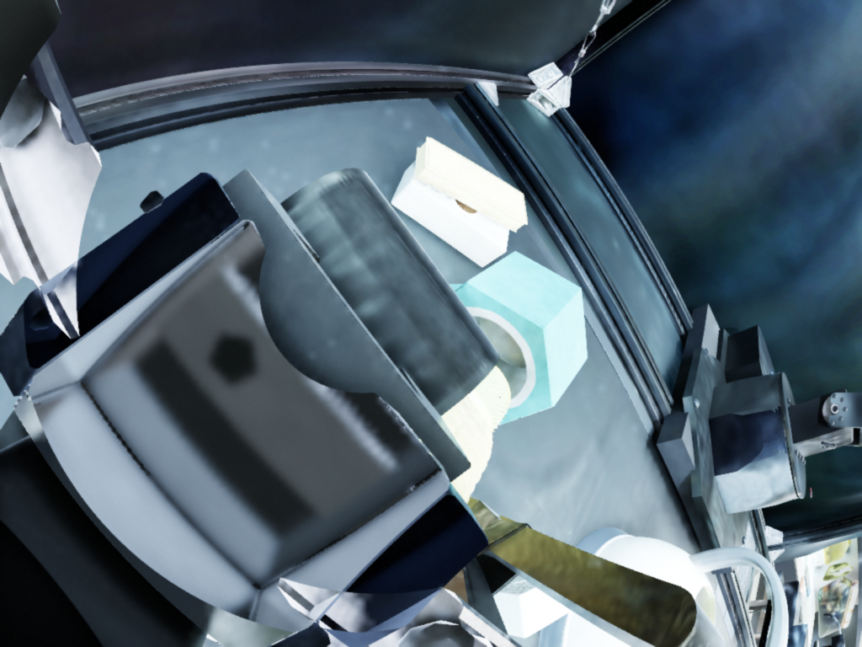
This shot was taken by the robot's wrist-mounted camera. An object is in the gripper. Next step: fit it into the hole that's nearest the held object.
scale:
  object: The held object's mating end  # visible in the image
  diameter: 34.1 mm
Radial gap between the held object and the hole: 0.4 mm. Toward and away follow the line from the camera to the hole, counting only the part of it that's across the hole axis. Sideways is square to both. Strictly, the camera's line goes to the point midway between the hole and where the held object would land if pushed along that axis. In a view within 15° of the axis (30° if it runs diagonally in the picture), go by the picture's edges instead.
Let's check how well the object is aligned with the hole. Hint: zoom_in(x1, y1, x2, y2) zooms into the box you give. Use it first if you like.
zoom_in(370, 260, 590, 480)
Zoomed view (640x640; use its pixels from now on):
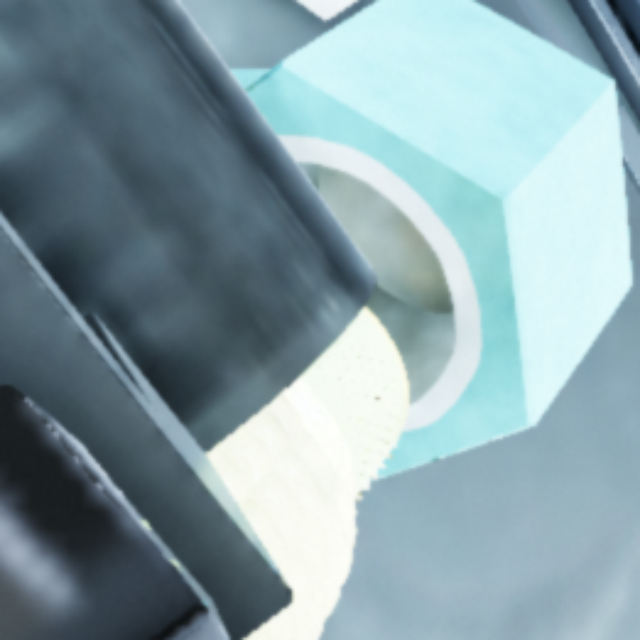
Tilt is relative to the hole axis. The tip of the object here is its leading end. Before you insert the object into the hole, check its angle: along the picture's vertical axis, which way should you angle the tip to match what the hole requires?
Down
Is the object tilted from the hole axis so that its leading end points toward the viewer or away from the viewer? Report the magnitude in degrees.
Away, 4°
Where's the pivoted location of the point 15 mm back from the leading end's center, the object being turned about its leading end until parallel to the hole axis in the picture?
[214, 449]
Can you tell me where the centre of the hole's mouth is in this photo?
[328, 292]
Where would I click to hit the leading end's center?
[300, 367]
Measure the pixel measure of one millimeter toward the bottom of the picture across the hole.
8.2
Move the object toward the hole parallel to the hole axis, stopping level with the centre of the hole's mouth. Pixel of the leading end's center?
[402, 268]
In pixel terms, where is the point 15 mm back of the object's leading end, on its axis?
[225, 451]
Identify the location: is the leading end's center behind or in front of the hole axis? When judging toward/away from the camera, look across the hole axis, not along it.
In front
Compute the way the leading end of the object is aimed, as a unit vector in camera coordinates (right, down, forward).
[0.54, -0.42, 0.73]
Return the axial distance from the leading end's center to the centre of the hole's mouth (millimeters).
21.7 mm
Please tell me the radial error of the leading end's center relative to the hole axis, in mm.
12.2 mm
